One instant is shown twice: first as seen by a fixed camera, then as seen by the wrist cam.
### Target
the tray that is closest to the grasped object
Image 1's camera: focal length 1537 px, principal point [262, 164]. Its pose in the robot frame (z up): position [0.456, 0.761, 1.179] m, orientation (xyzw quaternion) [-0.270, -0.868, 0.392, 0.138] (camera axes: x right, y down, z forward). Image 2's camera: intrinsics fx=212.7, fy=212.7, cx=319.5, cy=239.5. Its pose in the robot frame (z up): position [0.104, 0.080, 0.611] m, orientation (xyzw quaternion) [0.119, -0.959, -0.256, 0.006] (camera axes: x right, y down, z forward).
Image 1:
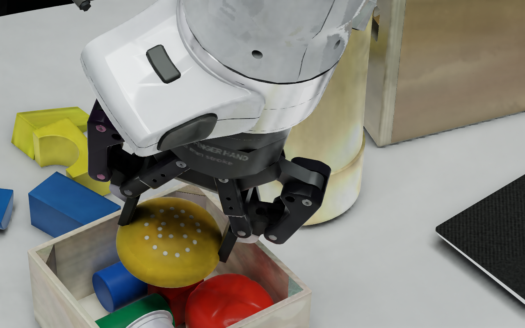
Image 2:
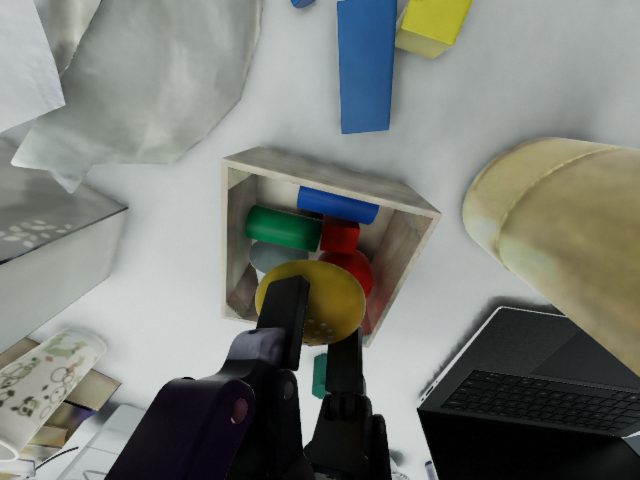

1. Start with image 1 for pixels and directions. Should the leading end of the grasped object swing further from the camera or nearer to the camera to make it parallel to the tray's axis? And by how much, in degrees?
nearer, 6 deg

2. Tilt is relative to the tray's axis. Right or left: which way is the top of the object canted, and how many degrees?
Right, 5 degrees

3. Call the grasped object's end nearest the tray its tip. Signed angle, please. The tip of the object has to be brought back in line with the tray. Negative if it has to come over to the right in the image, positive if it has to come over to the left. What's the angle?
-5°
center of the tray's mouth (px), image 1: [167, 270]
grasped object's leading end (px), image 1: [168, 247]
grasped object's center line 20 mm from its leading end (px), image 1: [171, 227]
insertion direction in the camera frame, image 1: [-0.03, 0.76, 0.65]
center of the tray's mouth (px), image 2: [312, 275]
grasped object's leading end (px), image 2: [311, 296]
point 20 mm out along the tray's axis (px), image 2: [310, 296]
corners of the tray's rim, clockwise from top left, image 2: [228, 166], [435, 218], [365, 344], [225, 316]
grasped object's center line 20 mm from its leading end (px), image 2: [307, 326]
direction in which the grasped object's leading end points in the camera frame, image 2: [0.07, -0.61, 0.79]
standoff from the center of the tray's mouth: 20 mm
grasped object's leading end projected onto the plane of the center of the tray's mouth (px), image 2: [313, 276]
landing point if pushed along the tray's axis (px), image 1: [169, 270]

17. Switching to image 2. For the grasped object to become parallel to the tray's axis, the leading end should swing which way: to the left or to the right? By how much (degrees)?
0 deg
